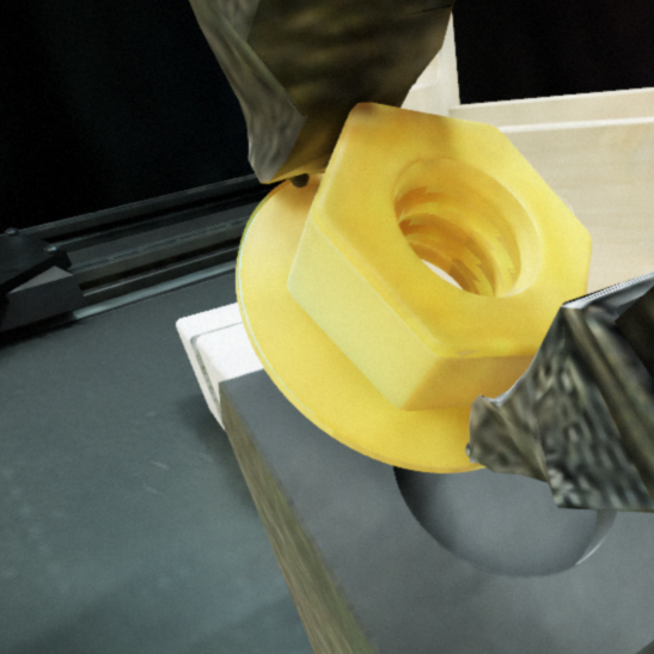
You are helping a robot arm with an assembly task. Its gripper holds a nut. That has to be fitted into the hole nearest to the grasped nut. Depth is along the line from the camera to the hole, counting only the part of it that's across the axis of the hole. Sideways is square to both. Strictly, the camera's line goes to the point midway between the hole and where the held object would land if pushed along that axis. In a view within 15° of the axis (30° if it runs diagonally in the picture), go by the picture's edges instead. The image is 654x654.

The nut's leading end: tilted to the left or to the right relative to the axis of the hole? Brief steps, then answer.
Leading end at (417, 313)
10 mm back along its center line: (459, 246)
If it were straight, that would be at (442, 235)
The difference has a component of 20.0 px to the right
At about 11.71 px/mm, that's 20.0 / 11.71 = 1.7 mm
Its tail end leans asin(1.7 / 10) = 10° that way, so its leading end points to the left
=> Left
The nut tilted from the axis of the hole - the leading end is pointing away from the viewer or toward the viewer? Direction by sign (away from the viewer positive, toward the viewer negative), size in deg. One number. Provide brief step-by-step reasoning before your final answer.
If it were straight, the nut would be seen about 43° from end-on
It's seen about 42° from end-on
Its tail end leans 43 - 42 = 1° toward the viewer, so its leading end points away from the viewer
=> +1
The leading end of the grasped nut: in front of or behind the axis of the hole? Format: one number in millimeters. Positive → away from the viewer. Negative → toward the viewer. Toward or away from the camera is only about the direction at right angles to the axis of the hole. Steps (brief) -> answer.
Leading end at (417, 313), hole at (511, 461)
Gap along the axis ≈ 28.4 mm
Pushed straight in, it lands at (373, 451)
Its miss has a component of 56.1 px toward the viewer
Scale that way ≈ 5.79 px/mm
Offset = 56.1 / 5.79 = 9.7 mm
=> -9.7
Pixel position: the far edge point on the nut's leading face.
(480, 218)
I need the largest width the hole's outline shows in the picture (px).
242
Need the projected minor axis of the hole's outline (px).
198
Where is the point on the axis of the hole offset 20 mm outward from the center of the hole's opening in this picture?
(568, 384)
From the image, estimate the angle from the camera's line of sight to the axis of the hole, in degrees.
36
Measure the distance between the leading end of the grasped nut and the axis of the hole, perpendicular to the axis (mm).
20.7
